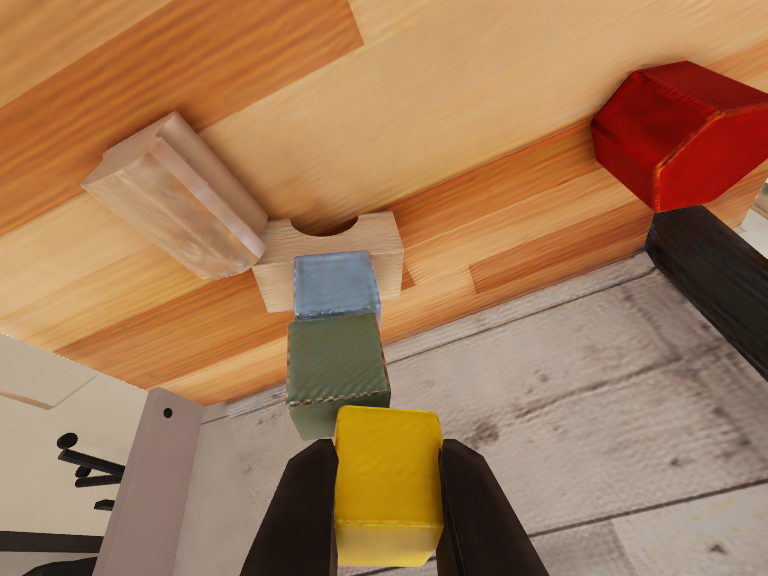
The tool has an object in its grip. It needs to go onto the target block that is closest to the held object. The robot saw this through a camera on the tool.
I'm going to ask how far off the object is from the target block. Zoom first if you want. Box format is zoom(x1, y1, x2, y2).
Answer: zoom(230, 306, 500, 576)
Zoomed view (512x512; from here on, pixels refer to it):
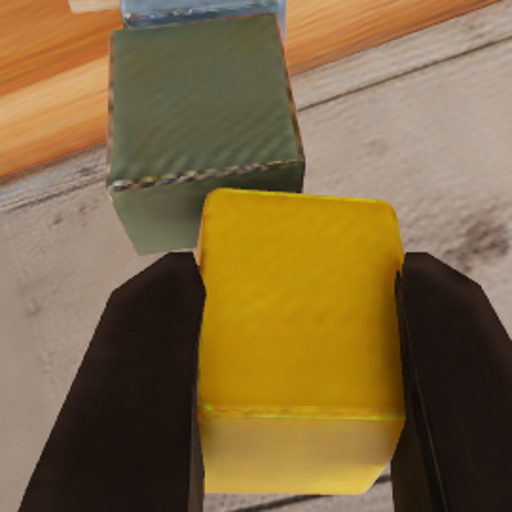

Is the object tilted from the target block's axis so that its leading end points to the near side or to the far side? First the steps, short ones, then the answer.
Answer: If it were straight, the object would be seen about 71° from end-on
It's seen about 60° from end-on
Its rear end leans 71 - 60 = 11° to the near side, so its leading end points to the far side
Final answer: far side

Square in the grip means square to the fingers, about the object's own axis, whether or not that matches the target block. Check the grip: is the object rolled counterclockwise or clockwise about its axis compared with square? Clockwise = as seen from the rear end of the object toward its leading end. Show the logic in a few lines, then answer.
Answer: Across its leading end, its midline runs from (198, 237) to (370, 248)
Square in the fingers, that would run from (198, 244) to (372, 241)
So it's rolled about 8° clockwise
Final answer: clockwise

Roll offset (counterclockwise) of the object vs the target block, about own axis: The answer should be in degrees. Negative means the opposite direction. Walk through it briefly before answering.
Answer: Across its leading end, its midline runs from (198, 237) to (370, 248)
Matched to the target block, that would run from (198, 245) to (372, 240)
So it's rolled about 10° clockwise
Final answer: -10

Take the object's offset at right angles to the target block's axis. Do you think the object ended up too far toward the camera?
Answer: No

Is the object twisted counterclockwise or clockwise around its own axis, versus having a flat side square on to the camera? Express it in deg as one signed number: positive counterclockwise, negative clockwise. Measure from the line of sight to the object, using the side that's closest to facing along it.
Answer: -11

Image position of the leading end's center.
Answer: (286, 242)

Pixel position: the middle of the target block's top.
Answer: (213, 214)

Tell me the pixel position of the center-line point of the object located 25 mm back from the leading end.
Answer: (291, 421)

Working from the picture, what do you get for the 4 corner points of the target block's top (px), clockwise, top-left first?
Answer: (103, 189), (307, 161), (300, 233), (134, 259)

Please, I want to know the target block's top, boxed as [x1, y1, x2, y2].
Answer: [103, 161, 307, 259]

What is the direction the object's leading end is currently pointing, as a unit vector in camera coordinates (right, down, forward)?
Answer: [-0.04, -0.61, 0.79]

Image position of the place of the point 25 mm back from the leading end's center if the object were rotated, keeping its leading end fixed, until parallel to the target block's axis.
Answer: (314, 427)

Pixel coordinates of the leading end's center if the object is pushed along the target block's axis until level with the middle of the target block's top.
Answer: (280, 207)
